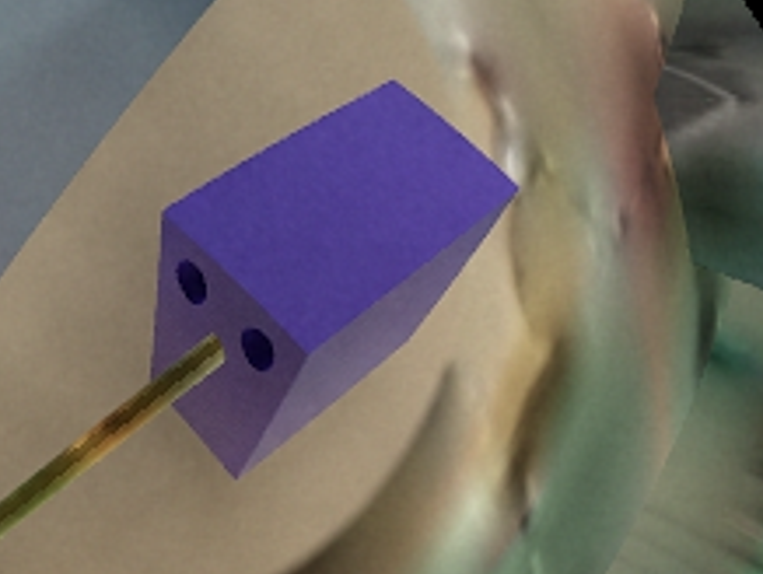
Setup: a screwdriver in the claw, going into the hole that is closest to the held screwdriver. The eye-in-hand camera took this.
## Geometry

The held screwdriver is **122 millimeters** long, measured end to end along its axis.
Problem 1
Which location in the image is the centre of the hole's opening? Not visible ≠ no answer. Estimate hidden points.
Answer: [257, 349]

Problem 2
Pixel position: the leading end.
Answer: [218, 347]

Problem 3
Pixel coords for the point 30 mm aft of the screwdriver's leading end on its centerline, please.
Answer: [26, 496]

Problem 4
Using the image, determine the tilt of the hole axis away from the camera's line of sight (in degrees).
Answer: 63°

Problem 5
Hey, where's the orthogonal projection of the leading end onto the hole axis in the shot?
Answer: [237, 363]

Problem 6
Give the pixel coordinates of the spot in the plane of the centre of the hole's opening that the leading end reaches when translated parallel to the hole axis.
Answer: [237, 333]

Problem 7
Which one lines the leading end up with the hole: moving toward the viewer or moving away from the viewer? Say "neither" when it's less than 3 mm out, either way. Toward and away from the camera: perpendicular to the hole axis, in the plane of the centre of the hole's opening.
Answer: neither

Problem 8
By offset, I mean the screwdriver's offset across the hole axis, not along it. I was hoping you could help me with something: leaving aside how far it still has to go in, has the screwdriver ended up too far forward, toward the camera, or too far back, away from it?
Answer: back

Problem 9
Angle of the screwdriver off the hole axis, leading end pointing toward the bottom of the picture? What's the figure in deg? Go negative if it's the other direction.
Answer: -1

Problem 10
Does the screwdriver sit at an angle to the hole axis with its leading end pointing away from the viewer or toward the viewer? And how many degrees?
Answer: Toward, 7°

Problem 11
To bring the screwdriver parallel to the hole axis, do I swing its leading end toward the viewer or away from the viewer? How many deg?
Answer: Away, 7°
